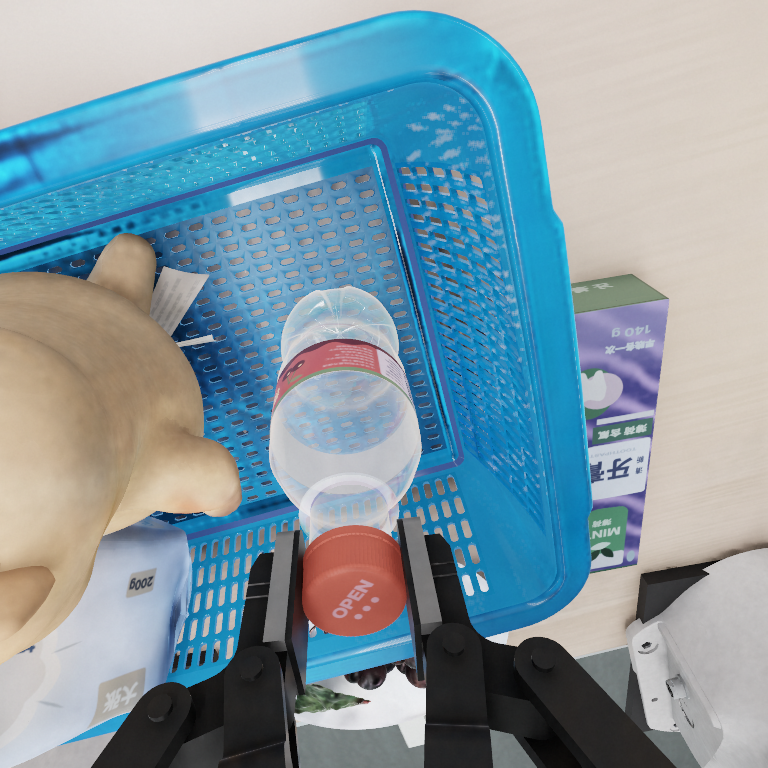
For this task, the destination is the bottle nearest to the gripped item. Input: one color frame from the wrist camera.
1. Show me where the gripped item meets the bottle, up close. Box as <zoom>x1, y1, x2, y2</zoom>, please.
<zoom>260, 400, 470, 610</zoom>
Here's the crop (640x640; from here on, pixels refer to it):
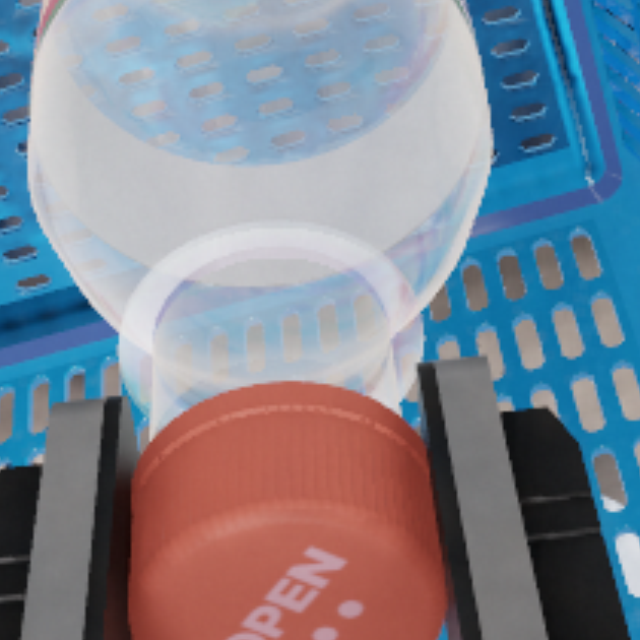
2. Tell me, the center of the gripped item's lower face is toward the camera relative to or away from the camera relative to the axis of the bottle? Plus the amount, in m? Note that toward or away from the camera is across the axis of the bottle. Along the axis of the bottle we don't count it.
away, 0.0002 m
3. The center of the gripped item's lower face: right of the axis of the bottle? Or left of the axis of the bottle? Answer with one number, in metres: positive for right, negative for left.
0.0004
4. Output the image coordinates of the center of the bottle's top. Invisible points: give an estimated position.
(272, 350)
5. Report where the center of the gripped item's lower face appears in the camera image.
(283, 493)
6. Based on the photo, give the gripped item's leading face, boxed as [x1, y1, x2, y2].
[130, 379, 434, 597]
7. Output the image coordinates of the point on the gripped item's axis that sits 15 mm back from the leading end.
(289, 625)
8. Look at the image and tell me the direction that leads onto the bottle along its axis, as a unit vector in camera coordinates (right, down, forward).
[-0.09, -0.48, 0.87]
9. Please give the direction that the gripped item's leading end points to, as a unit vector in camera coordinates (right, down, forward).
[-0.08, -0.49, 0.87]
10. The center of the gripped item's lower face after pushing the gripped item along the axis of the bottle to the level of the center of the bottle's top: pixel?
(276, 352)
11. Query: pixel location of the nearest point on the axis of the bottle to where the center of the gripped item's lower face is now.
(280, 492)
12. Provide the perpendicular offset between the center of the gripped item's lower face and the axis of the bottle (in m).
0.0004 m
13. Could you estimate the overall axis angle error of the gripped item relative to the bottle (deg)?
1 degree
